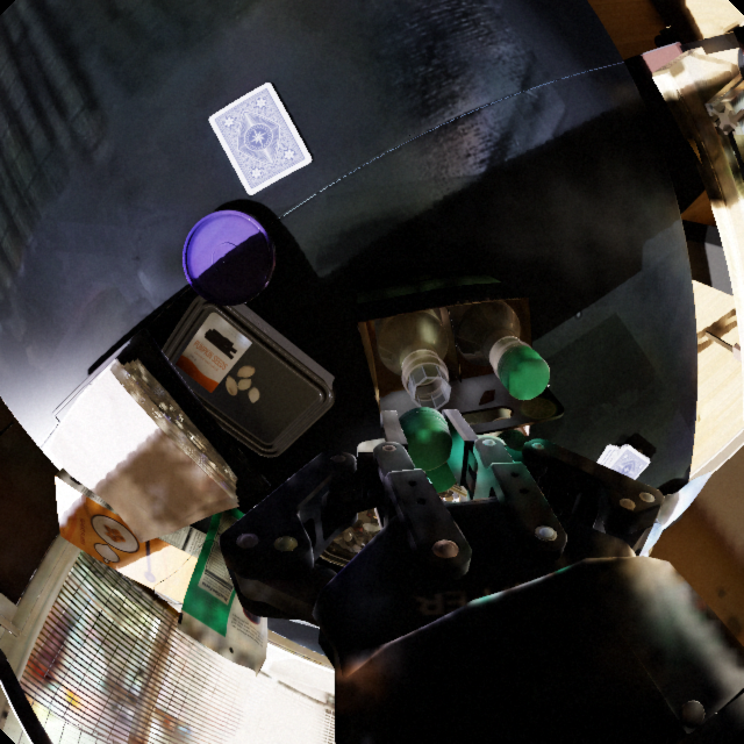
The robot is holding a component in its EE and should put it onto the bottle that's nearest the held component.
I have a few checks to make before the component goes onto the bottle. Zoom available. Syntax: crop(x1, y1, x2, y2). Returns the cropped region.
crop(340, 340, 460, 460)
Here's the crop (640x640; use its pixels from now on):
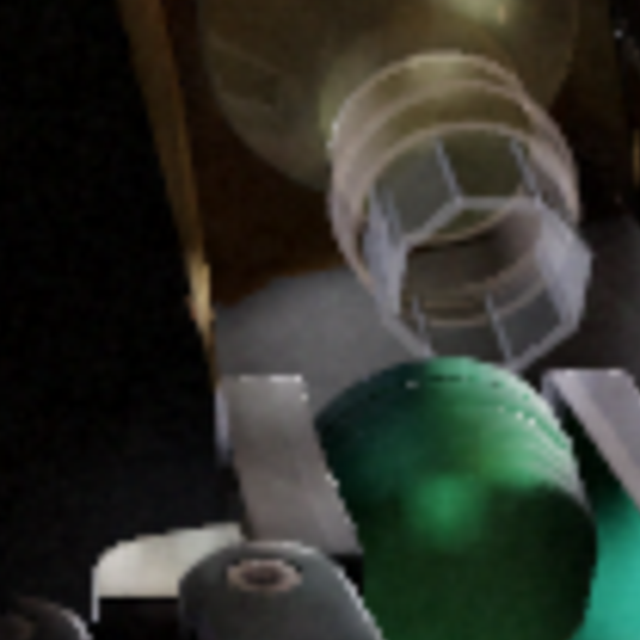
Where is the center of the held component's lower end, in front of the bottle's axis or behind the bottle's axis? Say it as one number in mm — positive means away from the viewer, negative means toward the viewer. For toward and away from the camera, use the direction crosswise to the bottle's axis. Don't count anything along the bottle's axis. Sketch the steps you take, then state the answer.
Leading end at (426, 470), bottle at (487, 288)
Gap along the axis ≈ 13.8 mm
Pushed straight on, it lands at (405, 388)
Its miss has a component of 70.9 px away from the viewer
Scale that way ≈ 8.72 px/mm
Offset = 70.9 / 8.72 = 8.1 mm
Answer: 8.1
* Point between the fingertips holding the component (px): (417, 471)
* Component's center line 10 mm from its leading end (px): (445, 539)
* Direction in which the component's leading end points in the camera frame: [-0.06, -0.47, 0.88]
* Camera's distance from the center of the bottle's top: 17.9 cm
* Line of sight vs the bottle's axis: 32°
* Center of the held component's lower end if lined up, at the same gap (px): (514, 367)
